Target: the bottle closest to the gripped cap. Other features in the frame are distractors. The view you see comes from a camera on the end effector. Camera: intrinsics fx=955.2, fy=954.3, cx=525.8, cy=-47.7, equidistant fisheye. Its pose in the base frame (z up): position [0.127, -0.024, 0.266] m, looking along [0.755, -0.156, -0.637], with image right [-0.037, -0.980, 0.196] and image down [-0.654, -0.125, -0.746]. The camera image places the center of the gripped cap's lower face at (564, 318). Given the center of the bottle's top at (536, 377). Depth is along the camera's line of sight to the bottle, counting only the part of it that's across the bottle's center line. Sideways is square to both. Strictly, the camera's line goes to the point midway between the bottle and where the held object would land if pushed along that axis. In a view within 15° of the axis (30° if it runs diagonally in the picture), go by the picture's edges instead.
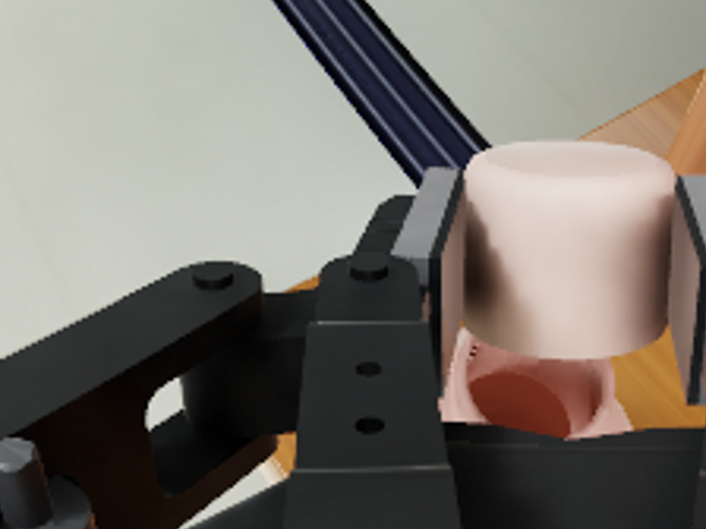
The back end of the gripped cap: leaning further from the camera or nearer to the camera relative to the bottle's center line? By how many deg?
further, 36°
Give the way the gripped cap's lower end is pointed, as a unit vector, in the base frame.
[-0.66, -0.10, -0.75]
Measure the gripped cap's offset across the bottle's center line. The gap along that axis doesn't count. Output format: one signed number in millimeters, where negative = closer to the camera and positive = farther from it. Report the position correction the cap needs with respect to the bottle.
-1.5
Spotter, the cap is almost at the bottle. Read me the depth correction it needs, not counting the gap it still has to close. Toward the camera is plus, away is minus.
+1.5 mm
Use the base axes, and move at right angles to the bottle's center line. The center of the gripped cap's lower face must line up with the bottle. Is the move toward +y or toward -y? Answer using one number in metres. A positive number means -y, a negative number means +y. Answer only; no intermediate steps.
-0.0004
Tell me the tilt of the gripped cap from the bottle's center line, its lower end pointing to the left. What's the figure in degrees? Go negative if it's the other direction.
-23
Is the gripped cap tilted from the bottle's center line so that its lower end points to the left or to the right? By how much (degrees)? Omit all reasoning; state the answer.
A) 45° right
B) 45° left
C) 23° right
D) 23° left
C
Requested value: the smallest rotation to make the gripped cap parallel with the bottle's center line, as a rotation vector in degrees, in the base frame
[6, -41, 0]
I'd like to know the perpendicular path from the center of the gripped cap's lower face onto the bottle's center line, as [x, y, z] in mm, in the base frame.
[-1.5, 0.4, 0.0]
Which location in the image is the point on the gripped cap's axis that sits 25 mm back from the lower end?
(570, 173)
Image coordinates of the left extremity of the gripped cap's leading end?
(465, 308)
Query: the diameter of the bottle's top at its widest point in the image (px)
163 px
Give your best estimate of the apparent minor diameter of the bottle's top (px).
142 px
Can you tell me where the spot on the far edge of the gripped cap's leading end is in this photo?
(605, 289)
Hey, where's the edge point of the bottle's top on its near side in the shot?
(501, 443)
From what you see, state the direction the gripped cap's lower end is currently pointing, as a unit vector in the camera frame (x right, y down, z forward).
[-0.03, 1.00, -0.01]
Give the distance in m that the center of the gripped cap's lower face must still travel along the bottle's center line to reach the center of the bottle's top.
0.0212 m
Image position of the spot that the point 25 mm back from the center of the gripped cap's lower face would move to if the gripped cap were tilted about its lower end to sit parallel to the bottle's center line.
(604, 240)
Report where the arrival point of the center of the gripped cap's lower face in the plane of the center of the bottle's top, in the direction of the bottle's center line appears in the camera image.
(538, 370)
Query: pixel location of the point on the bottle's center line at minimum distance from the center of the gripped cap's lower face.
(563, 326)
